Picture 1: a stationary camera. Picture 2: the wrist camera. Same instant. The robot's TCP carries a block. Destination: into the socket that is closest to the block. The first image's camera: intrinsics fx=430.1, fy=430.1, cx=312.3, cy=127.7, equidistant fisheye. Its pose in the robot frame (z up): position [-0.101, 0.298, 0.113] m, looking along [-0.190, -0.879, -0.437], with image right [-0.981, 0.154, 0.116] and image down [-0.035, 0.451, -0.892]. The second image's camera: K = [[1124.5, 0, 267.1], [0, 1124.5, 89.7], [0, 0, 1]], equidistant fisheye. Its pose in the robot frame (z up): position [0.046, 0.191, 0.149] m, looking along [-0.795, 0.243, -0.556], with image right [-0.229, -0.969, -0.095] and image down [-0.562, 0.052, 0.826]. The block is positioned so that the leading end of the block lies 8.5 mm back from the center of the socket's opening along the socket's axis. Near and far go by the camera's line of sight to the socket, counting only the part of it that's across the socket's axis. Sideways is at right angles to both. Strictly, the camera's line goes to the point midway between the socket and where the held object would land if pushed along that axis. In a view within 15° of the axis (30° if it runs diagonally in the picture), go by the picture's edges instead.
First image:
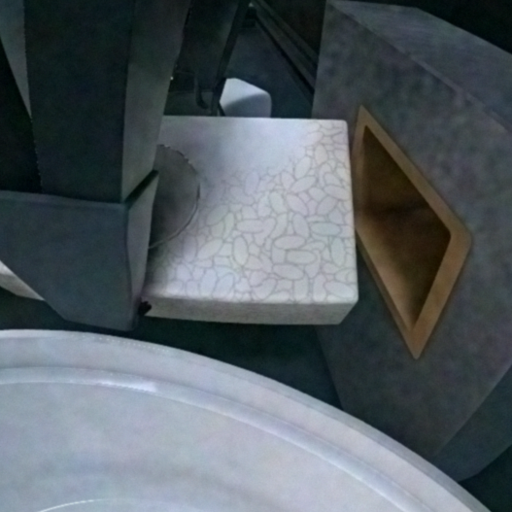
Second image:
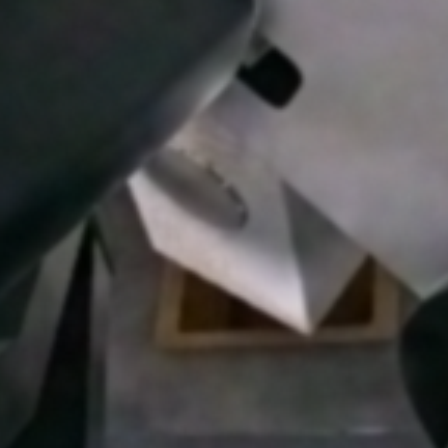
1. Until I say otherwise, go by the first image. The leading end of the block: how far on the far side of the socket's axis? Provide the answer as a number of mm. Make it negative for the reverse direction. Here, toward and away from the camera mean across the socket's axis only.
0

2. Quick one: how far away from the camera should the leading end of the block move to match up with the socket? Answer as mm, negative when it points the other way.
0

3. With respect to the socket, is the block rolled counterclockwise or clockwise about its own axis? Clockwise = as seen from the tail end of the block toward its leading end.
Clockwise

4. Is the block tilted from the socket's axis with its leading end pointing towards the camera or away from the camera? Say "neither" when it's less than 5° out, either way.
Towards

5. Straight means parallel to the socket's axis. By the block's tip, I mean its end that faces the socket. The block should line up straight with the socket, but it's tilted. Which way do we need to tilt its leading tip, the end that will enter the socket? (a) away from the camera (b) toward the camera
a

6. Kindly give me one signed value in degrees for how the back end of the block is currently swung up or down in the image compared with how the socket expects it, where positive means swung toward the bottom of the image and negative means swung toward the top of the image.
-5°

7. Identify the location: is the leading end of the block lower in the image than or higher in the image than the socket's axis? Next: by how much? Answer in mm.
0 mm

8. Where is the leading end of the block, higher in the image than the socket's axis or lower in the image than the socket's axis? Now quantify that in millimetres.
0 mm

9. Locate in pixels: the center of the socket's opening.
(387, 222)

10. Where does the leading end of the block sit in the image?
(345, 225)

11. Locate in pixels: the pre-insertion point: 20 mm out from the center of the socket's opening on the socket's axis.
(283, 231)

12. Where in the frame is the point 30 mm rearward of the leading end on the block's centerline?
(180, 220)

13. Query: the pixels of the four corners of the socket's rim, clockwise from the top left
(365, 123), (452, 234), (410, 334), (347, 214)

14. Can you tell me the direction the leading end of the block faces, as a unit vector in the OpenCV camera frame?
[1.00, 0.03, 0.06]

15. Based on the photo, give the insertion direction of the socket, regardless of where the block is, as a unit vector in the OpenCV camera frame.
[0.96, -0.01, 0.28]

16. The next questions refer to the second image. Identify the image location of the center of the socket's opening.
(277, 268)

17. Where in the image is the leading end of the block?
(263, 247)

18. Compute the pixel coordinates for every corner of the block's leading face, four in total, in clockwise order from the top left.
(220, 164), (376, 244), (310, 338), (151, 249)

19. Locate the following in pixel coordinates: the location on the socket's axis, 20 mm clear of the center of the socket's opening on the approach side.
(239, 216)

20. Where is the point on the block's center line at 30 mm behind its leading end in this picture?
(239, 147)

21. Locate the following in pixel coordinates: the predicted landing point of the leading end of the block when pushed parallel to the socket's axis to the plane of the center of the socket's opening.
(278, 268)

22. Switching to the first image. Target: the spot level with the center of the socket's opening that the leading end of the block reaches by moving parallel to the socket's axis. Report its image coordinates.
(387, 221)
